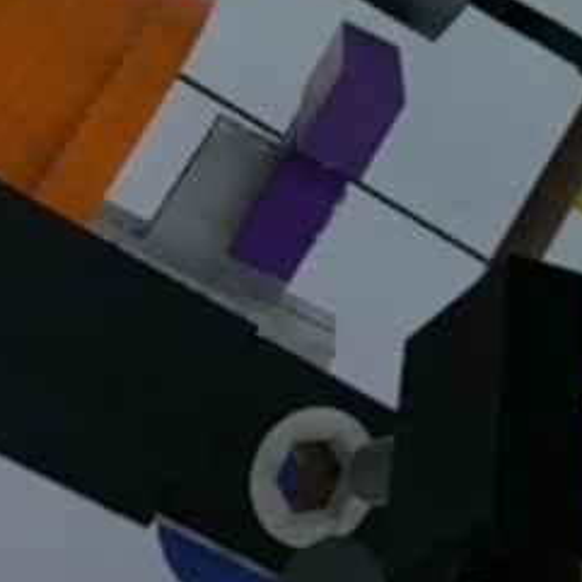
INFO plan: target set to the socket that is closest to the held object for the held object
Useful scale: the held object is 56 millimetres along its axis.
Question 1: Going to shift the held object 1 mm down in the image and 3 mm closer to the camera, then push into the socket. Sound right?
Not yet. Swing the held object's back end 6° down in the image and 3° closer to the camera, pivoting on its leading end. Then make that move, and push it straight in.
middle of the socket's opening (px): (315, 476)
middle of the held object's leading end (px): (359, 474)
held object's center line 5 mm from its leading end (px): (379, 471)
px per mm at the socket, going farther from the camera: 8.9
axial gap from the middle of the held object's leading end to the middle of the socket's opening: 5 mm
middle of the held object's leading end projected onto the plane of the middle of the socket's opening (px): (344, 472)
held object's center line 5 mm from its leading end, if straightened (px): (375, 476)
